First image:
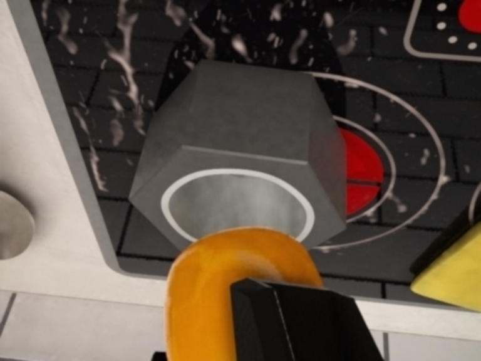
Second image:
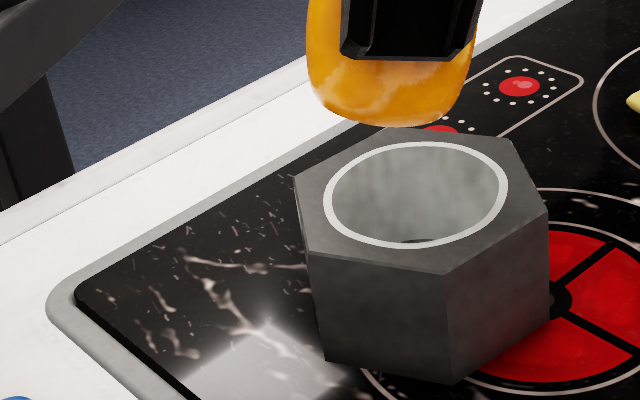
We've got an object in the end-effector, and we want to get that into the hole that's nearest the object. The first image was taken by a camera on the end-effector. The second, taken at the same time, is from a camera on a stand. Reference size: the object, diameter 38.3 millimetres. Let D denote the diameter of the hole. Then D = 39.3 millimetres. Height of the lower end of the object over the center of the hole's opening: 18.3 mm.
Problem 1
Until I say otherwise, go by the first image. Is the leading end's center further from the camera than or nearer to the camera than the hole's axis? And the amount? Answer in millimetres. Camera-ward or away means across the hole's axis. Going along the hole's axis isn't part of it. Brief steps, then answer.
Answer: The first image: leading end at [235, 252], hole at [237, 215]
The second image: leading end at [378, 105], hole at [414, 191]
Let g be the gap along the axis, d the offset away from the first image's camera, and s the offset to the right in the first image
s ≈ 1.0 mm
In the first image it looks 9.0 mm out along the axis: 0.84 g + 0.55 d = 9.0
In the second image it looks 20.5 mm out along the axis: 0.82 g - 0.45 d + 0.35 s = 20.5
Solving: g = 18.3 mm, d = -11.5 mm
Answer: 11.5 mm nearer
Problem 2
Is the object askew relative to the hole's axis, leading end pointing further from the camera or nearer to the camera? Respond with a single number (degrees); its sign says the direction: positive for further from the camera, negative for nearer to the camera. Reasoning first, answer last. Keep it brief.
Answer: If it were straight, the object would be seen about 60° from end-on
It's seen about 64° from end-on
Its rear end leans 64 - 60 = 4° further from the camera, so its leading end points nearer to the camera
Answer: -4
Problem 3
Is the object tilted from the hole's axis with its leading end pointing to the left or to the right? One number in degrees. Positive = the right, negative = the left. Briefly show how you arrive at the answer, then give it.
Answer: Leading end at [235, 252]
10 mm back along its center line: [242, 289]
If it were straight, that would be at [231, 288]
The difference has a component of 11.3 px to the right
At about 4.18 px/mm, that's 11.3 / 4.18 = 2.7 mm
Its rear end leans asin(2.7 / 10) = 16° that way, so its leading end points to the left
Answer: -16
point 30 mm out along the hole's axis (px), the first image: [223, 314]
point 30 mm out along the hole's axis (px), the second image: [403, 78]
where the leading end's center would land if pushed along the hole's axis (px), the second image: [385, 171]
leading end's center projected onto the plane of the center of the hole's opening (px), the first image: [243, 193]
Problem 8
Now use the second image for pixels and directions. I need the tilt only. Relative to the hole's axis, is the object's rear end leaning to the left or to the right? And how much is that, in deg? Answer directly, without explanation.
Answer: 14° right
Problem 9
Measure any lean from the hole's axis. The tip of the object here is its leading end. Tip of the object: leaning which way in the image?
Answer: Left
